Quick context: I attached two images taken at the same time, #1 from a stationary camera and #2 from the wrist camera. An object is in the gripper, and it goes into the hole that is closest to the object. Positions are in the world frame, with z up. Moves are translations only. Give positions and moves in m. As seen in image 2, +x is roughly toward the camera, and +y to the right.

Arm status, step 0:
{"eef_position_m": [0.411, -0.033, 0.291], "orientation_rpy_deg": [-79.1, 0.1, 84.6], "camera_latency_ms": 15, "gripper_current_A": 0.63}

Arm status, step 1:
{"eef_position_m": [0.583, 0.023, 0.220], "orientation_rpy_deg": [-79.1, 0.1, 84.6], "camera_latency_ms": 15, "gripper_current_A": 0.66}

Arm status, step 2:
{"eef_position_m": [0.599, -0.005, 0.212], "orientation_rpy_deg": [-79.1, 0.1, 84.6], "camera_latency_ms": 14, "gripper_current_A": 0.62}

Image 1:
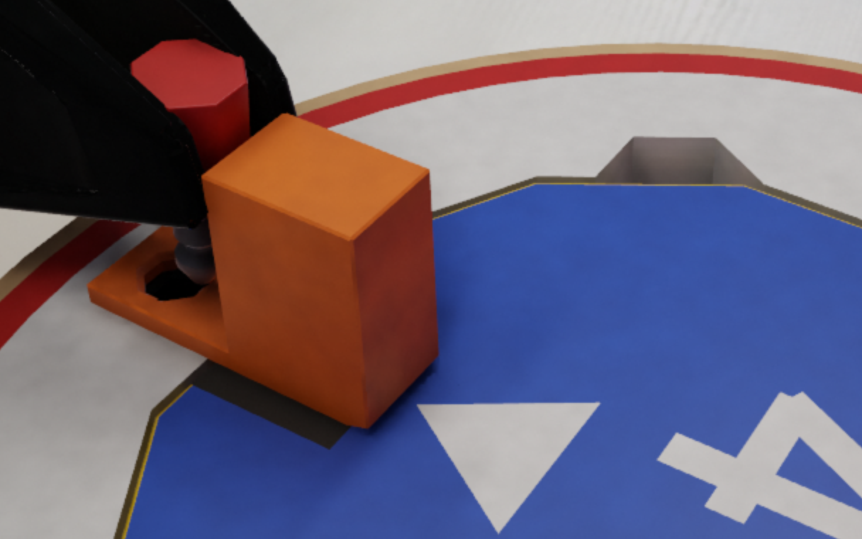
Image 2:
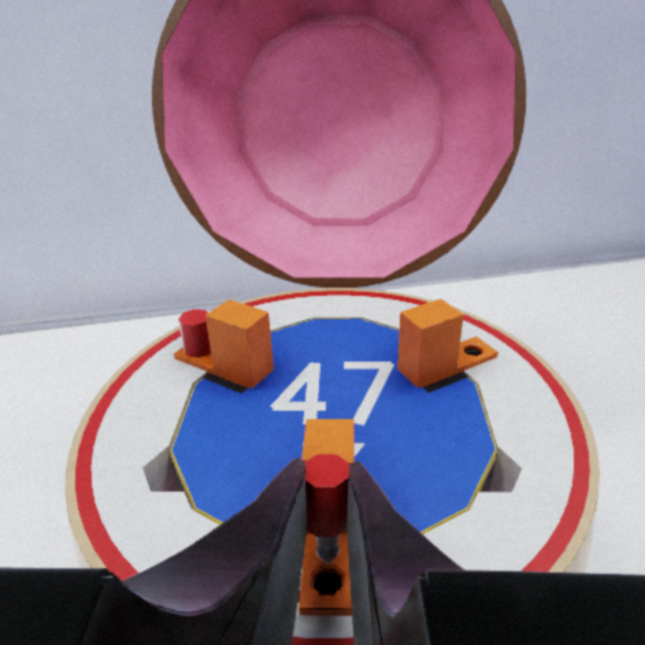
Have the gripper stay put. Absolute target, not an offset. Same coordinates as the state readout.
[0.599, -0.005, 0.212]
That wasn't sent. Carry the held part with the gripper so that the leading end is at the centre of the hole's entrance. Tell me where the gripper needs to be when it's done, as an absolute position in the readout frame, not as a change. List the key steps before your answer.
Now at [0.599, -0.005, 0.212]
Move by [0.004, 0.000, -0.001]
x: 0.599 + 0.004 = 0.603
y: -0.005 + 0.000 = -0.005
z: 0.212 - 0.001 = 0.211
Answer: [0.603, -0.005, 0.211]
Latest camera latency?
14 ms
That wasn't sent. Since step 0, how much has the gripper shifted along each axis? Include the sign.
[0.188, 0.028, -0.079]
